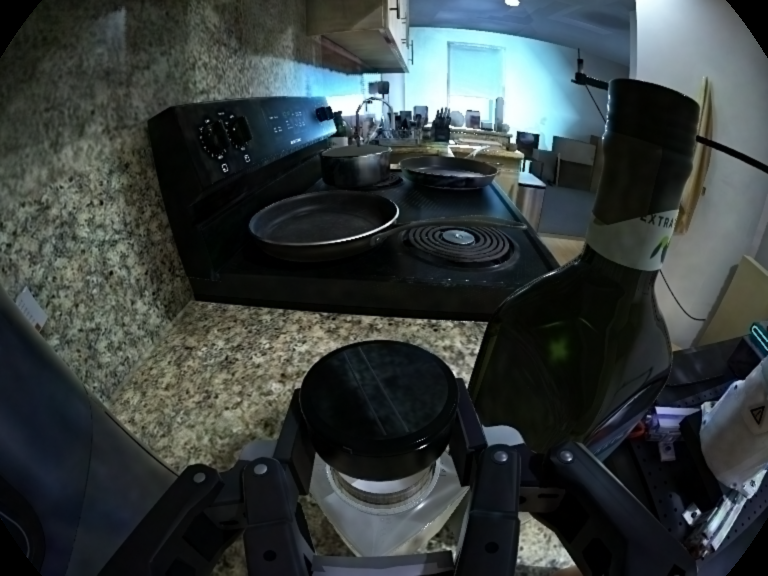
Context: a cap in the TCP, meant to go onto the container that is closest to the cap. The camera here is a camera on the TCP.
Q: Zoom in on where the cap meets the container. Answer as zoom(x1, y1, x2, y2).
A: zoom(270, 300, 540, 570)
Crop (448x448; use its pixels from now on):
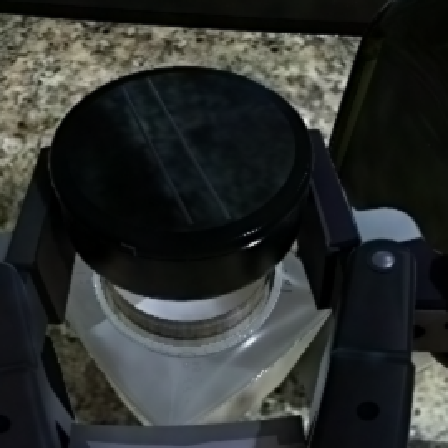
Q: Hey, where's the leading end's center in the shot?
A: (183, 199)
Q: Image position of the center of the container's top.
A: (186, 242)
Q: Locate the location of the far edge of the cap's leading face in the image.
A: (179, 121)
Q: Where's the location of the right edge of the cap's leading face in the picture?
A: (300, 190)
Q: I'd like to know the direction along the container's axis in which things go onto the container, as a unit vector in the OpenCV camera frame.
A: [0.02, 0.83, 0.56]
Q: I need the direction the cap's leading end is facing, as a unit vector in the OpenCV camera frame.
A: [0.02, 0.90, 0.44]
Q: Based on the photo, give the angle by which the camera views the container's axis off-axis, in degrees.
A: 27
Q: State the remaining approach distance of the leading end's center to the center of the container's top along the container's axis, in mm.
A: 23.9 mm
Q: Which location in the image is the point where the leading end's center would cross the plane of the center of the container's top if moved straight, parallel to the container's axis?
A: (185, 245)
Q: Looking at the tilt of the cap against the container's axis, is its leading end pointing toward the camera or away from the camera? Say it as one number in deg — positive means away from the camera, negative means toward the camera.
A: -8
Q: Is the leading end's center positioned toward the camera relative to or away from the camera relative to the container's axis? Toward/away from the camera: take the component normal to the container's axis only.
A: toward
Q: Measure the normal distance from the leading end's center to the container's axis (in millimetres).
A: 0.9
